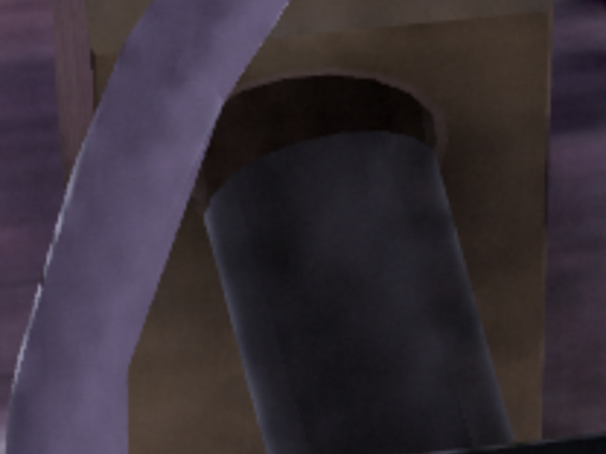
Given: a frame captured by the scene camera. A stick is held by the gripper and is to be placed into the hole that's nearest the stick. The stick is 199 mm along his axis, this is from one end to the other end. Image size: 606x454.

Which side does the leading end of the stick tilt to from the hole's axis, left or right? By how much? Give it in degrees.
left, 7 degrees

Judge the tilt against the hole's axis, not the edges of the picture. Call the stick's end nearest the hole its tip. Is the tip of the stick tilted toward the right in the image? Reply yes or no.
no

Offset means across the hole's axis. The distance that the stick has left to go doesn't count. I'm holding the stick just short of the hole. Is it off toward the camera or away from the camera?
It's off toward the camera.

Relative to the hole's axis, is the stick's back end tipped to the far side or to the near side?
far side

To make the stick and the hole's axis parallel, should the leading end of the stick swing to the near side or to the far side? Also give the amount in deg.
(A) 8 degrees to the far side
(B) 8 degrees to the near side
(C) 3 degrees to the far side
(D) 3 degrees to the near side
A

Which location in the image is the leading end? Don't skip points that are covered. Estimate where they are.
(320, 192)

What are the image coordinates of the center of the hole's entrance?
(308, 151)

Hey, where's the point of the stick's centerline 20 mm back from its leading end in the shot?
(372, 373)

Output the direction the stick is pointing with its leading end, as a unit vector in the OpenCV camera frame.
[-0.22, -0.85, 0.48]

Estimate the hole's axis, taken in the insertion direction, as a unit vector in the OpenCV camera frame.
[-0.09, -0.80, 0.60]

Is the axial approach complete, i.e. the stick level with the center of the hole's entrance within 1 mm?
no

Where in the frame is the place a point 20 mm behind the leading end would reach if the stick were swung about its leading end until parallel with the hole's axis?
(345, 363)

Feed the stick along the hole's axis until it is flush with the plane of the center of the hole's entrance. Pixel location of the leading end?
(313, 141)
